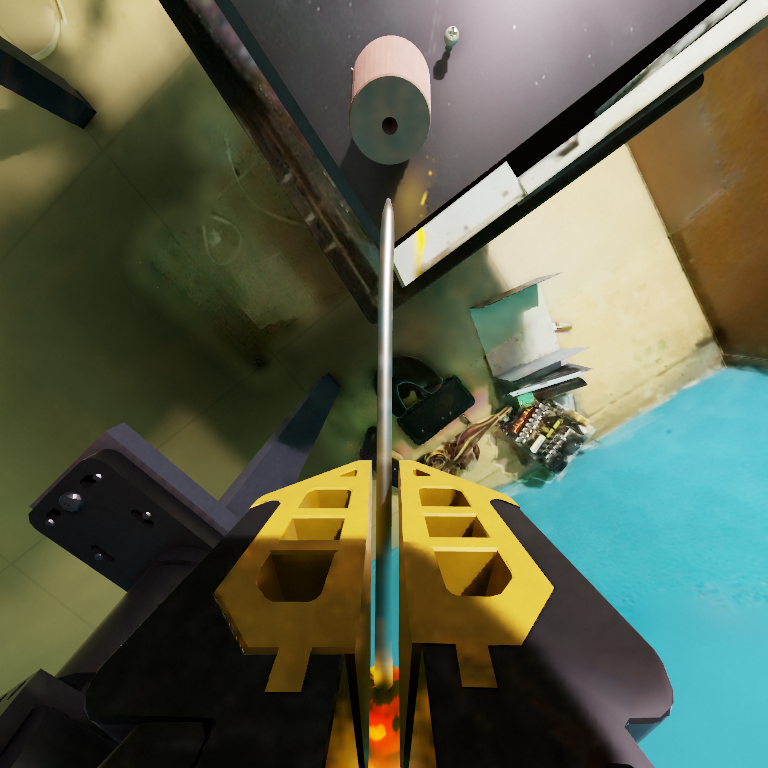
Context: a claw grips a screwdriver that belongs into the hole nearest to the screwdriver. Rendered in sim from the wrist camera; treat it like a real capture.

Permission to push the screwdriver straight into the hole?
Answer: No. Swing the screwdriver's tail end 7° toward the camera, pivoting on its leading end. Then push it straight in.
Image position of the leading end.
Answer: (388, 199)
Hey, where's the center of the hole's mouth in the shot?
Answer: (389, 126)
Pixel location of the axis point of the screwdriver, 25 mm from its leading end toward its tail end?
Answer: (387, 269)
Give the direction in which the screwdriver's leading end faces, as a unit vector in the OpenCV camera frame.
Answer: [0.01, -1.00, 0.10]
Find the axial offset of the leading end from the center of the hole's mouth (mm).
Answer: 32.6
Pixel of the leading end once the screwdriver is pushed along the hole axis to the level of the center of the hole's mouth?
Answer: (389, 126)
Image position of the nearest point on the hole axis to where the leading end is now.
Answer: (388, 199)
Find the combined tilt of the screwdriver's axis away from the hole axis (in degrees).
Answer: 7
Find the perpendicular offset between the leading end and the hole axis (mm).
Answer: 0.1
